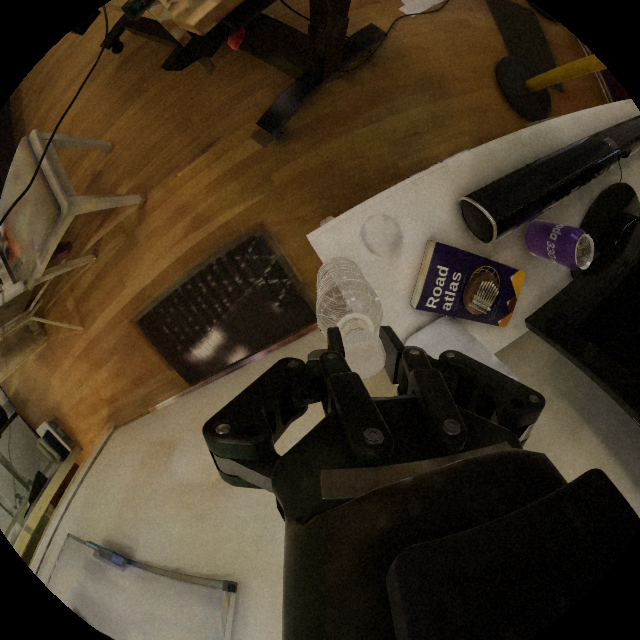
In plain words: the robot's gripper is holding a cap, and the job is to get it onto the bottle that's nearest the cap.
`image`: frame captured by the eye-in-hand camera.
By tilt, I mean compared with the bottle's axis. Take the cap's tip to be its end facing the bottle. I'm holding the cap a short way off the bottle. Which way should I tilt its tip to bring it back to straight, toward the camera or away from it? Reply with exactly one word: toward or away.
away
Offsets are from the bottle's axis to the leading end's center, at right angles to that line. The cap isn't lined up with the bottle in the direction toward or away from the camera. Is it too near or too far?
Too near
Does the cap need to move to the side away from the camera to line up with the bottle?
Yes
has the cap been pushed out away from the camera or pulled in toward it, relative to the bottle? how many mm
pulled in toward the camera, 11.6 mm
